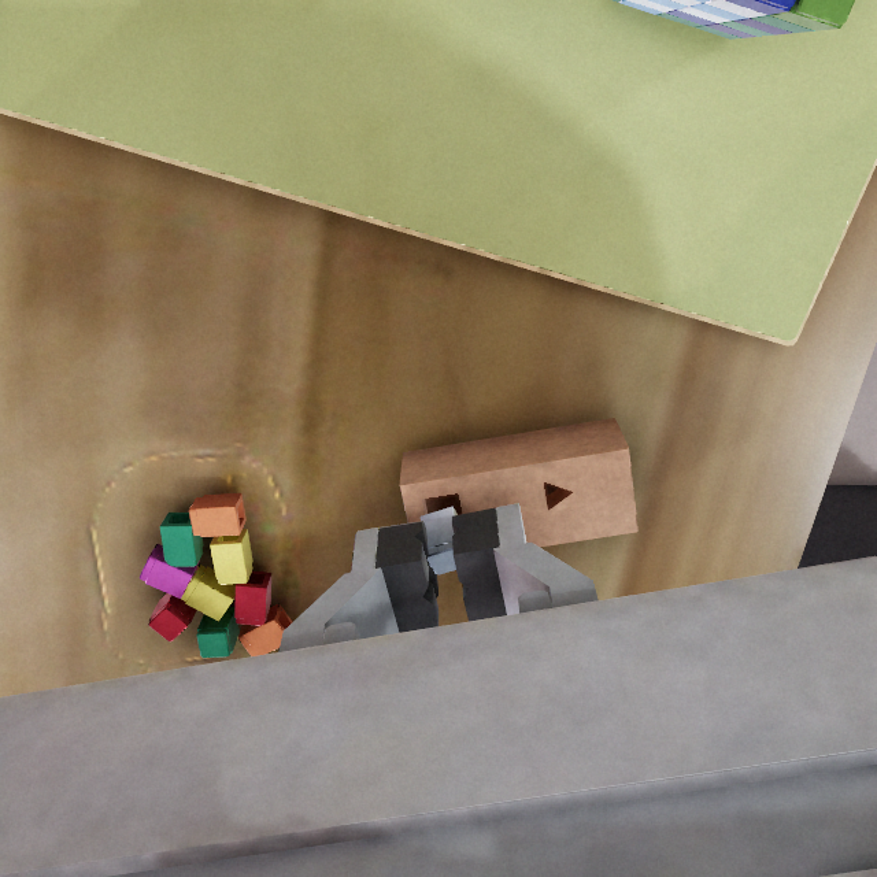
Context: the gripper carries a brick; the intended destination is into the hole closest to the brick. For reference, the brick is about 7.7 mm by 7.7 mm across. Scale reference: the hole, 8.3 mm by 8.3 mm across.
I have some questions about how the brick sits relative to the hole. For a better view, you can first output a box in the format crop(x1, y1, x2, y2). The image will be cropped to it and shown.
crop(380, 470, 520, 610)
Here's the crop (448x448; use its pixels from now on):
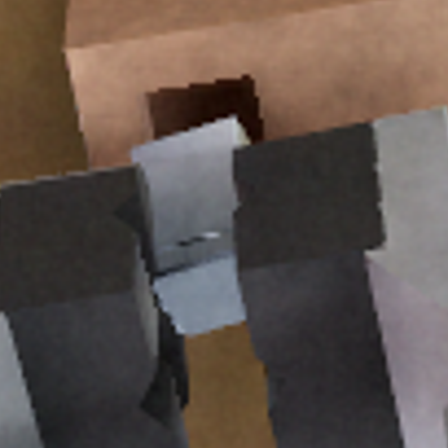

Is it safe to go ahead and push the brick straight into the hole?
No. Swing the brick's rear end 4° to the left and 23° nearer to the camera, pivoting on its leading end. Twist it 12° clockwise, as seen from its rear end. Then push it straight in.

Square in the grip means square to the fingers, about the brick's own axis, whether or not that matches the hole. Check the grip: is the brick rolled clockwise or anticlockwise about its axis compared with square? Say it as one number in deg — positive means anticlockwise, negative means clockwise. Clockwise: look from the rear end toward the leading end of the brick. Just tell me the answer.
+11

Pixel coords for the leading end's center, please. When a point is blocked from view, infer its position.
(202, 163)

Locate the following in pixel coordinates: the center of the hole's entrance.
(204, 137)

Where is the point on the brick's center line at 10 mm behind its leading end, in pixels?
(212, 279)

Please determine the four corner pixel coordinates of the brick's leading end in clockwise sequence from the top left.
(129, 147), (234, 114), (274, 180), (171, 211)

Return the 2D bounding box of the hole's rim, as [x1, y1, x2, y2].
[134, 75, 272, 198]

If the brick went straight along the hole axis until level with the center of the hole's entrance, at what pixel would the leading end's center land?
(202, 137)

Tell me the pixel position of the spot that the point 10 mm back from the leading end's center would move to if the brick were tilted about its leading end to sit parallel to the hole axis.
(201, 232)
